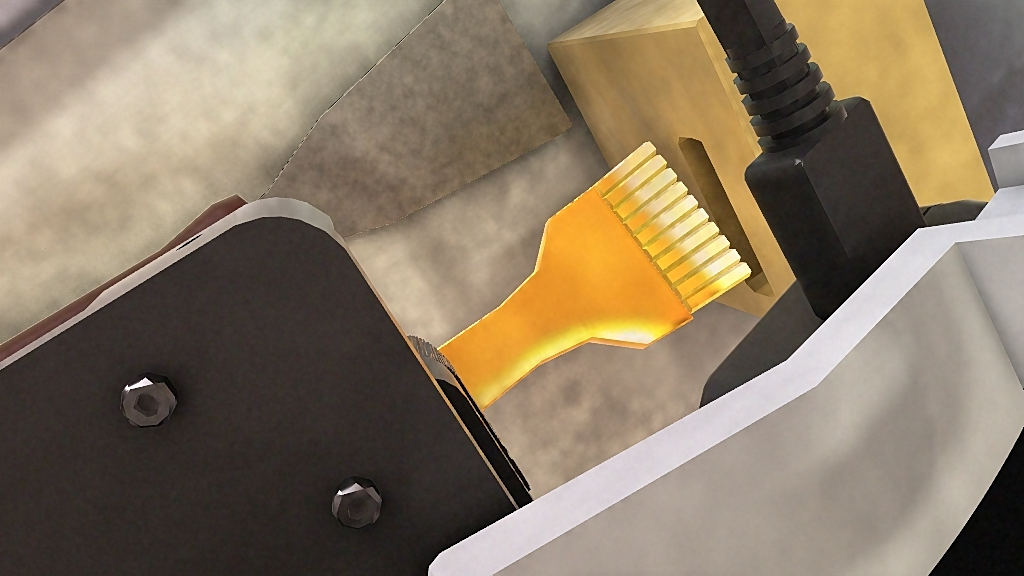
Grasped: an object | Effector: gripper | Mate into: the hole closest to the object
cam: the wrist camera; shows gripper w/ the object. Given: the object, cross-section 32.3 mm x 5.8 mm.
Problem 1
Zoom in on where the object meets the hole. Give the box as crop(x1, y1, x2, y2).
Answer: crop(390, 0, 870, 480)
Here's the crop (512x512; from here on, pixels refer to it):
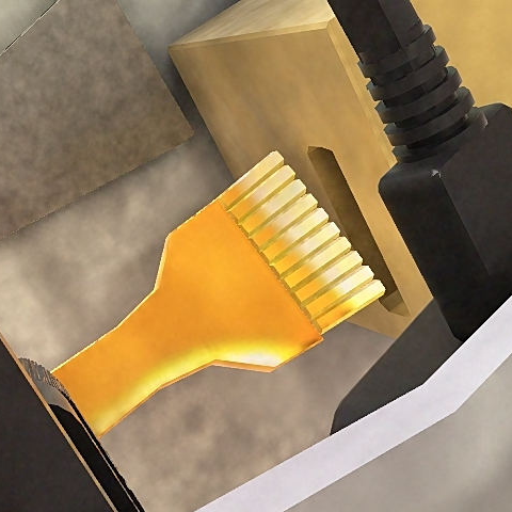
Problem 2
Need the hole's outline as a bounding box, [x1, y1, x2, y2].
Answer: [307, 146, 410, 316]
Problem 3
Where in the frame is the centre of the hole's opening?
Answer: (358, 233)
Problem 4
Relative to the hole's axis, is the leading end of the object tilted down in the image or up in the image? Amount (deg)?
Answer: 1° up
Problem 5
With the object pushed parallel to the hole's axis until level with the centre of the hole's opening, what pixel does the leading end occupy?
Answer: (342, 212)
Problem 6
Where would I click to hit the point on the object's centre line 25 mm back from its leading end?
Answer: (219, 302)
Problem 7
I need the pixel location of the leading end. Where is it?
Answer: (326, 223)
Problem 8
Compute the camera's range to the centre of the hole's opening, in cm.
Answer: 18.8 cm
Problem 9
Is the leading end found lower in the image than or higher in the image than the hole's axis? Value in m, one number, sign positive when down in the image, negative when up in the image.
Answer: -0.0047
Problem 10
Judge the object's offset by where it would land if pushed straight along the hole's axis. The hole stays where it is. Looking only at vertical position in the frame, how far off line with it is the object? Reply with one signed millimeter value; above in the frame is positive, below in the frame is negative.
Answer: +4.7 mm
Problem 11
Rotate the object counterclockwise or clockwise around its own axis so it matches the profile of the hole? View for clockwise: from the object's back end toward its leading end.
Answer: clockwise
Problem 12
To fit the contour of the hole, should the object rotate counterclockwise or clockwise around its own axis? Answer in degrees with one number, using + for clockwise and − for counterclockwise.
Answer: 26
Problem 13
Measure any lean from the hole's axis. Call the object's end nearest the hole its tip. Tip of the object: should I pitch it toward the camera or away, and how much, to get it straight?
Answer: Toward, 4°
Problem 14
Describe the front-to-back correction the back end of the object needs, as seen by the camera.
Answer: Leaning away from the camera
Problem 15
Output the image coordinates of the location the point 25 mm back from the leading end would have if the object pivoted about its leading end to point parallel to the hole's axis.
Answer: (215, 300)
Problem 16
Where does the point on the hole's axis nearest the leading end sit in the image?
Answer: (342, 244)
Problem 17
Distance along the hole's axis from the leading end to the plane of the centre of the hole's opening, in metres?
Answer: 0.0038 m
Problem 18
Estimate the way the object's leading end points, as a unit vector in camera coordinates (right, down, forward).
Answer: [0.79, -0.56, 0.25]
